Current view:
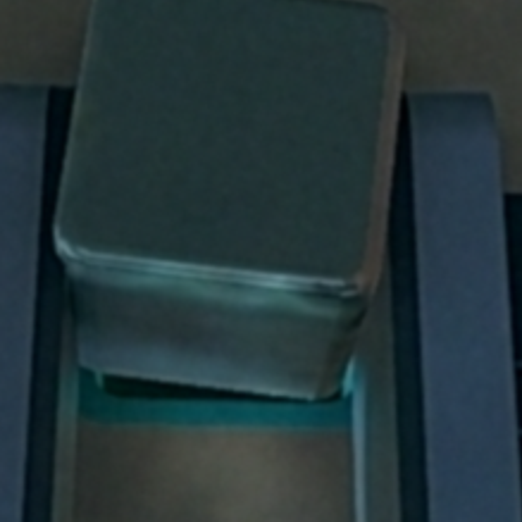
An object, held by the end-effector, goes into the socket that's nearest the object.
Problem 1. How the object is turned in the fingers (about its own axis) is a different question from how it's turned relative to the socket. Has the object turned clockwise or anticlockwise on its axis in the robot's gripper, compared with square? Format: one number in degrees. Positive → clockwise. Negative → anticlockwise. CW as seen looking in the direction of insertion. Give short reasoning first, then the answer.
Across its leading end, its midline runs from (86, 241) to (356, 277)
Square in the fingers, that would run from (84, 257) to (356, 261)
So it's rolled about 7° clockwise
=> 7
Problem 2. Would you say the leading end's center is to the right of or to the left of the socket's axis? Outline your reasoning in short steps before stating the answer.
Leading end at (221, 259), socket at (228, 272)
Gap along the axis ≈ 14.7 mm
Pushed straight in, it lands at (218, 301)
Its miss has a component of 9.7 px to the left
Scale that way ≈ 13.6 px/mm
Offset = 9.7 / 13.6 = 0.7 mm
=> Left
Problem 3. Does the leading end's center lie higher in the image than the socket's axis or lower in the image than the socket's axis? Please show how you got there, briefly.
Leading end at (221, 259), socket at (228, 272)
Gap along the axis ≈ 14.7 mm
Pushed straight in, it lands at (218, 301)
Its miss has a component of 29.2 px toward the bottom of the picture
Scale that way ≈ 13.32 px/mm
Offset = 29.2 / 13.32 = 2.2 mm
=> Lower
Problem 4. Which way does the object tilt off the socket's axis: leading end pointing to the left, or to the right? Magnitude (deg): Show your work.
Leading end at (221, 259)
20 mm back along its center line: (233, 144)
If it were straight, that would be at (227, 185)
The difference has a component of 4.9 px to the right
At about 17.66 px/mm, that's 4.9 / 17.66 = 0.3 mm
Its tail end leans asin(0.3 / 20) = 1° that way, so its leading end points to the left
=> 1 deg left
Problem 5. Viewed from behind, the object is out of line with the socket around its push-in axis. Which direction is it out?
Clockwise
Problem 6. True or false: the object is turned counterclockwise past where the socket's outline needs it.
False
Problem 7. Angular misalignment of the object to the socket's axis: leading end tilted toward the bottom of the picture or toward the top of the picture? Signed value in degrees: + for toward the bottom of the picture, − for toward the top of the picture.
7
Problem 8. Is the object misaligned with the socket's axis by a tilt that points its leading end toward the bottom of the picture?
Yes
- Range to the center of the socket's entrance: 14.6 cm
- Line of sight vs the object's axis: 19 deg
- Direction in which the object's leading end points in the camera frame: [-0.09, 0.35, 0.93]
